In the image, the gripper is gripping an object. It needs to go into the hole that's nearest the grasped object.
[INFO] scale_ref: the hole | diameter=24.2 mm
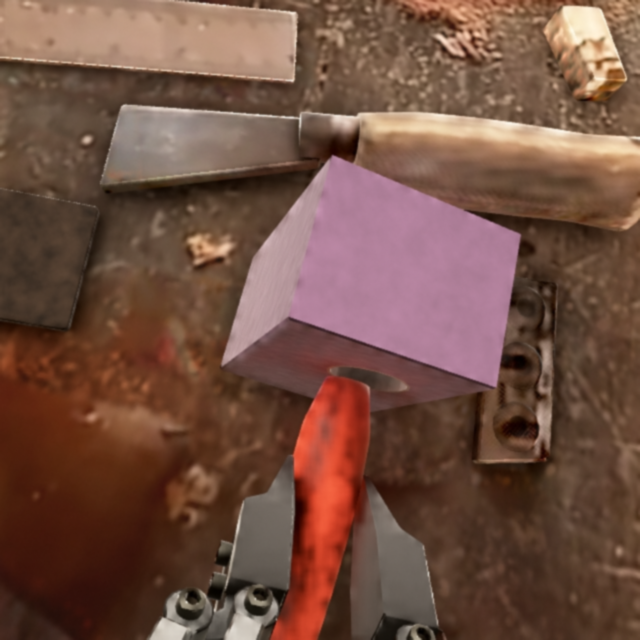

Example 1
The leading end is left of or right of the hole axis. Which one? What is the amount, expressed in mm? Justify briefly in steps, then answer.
Leading end at [347, 383], hole at [367, 379]
Gap along the axis ≈ 2.8 mm
Pushed straight in, it lands at [349, 374]
Its miss has a component of 18.8 px left
Scale that way ≈ 3.23 px/mm
Offset = 18.8 / 3.23 = 5.8 mm
So: Left, 5.8 mm
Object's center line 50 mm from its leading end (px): [308, 550]
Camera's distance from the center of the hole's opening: 19.7 cm
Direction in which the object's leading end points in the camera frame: [0.24, -0.92, 0.30]
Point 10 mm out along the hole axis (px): [360, 410]
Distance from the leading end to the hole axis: 5.9 mm
